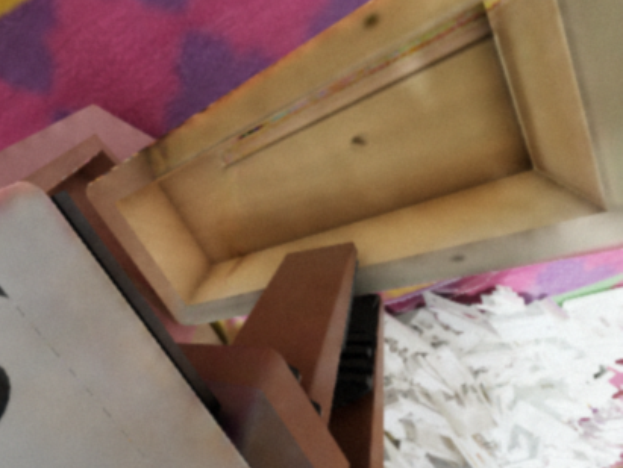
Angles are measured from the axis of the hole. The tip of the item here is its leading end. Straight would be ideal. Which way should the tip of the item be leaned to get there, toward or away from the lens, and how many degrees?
Away from the lens, 5°
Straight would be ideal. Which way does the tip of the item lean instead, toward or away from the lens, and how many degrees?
Toward the lens, 5°
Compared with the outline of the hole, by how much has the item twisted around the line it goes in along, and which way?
Clockwise, 10°.
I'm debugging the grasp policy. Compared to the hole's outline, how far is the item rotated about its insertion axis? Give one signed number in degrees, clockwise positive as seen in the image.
10°
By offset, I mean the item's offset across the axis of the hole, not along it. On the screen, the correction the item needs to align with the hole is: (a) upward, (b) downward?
(a) upward
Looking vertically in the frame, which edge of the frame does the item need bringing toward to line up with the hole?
The top edge
